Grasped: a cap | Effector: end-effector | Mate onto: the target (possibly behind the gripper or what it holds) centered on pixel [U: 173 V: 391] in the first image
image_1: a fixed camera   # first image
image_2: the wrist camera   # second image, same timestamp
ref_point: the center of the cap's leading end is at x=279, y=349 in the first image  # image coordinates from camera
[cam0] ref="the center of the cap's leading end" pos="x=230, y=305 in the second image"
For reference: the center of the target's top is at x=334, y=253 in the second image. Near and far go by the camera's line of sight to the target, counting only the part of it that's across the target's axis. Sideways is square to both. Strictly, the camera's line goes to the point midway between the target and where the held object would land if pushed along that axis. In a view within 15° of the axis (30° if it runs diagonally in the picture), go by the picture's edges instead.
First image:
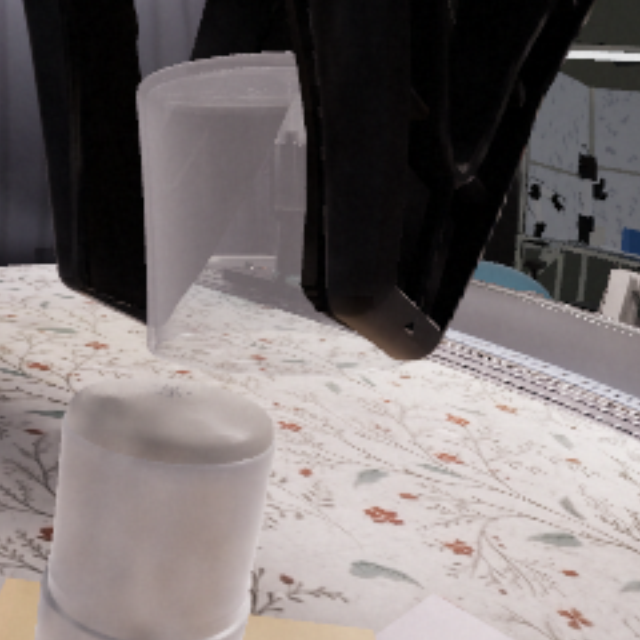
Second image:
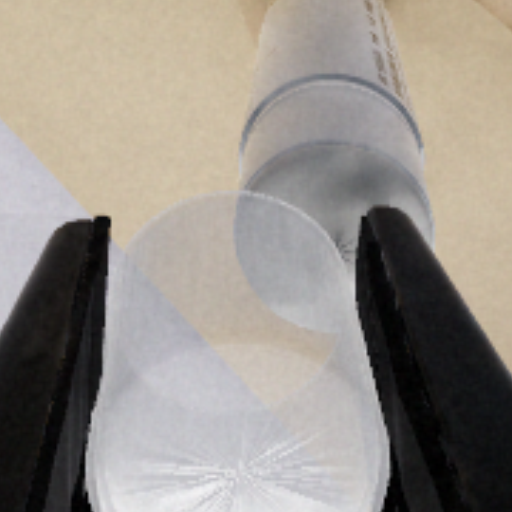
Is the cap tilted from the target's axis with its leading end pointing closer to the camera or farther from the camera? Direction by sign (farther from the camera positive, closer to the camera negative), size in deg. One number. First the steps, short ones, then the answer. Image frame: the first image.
If it were straight, the cap would be seen about 78° from end-on
It's seen about 81° from end-on
Its tail end leans 81 - 78 = 3° farther from the camera, so its leading end points closer to the camera
Answer: -3
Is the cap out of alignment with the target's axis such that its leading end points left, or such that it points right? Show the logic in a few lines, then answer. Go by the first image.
Leading end at x=279, y=349
20 mm back along its center line: x=270, y=134
If it were straight, that would be at x=292, y=134
The difference has a component of 20.6 px left
At about 10.45 px/mm, that's 20.6 / 10.45 = 2.0 mm
Its tail end leans asin(2.0 / 20) = 6° that way, so its leading end points right
Answer: Right
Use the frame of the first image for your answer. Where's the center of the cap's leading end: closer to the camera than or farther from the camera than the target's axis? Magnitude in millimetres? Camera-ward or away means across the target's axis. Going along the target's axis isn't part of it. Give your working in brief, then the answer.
The first image: leading end at x=279, y=349, target at x=173, y=391
The second image: leading end at x=230, y=305, target at x=334, y=253
Let g be the gap along the axis, d the offset away from the first image's camera, and s the offset to the right in the first image
s ≈ 10.4 mm
In the first image it looks 5.0 mm out along the axis: 0.96 g + 0.28 d - 0.02 s = 5.0
In the second image it looks -11.2 mm across the axis (right is positive): 0.58 d - 0.81 s = -11.2
Solving: g = 6.8 mm, d = -4.8 mm
Answer: 4.8 mm closer
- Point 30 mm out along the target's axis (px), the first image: x=185, y=98
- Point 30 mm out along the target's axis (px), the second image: x=340, y=441
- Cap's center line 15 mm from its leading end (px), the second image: x=234, y=396
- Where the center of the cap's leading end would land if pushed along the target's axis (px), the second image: x=235, y=271
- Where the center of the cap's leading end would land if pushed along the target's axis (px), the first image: x=270, y=417
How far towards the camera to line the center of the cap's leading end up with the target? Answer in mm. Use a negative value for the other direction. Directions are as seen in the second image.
3.2
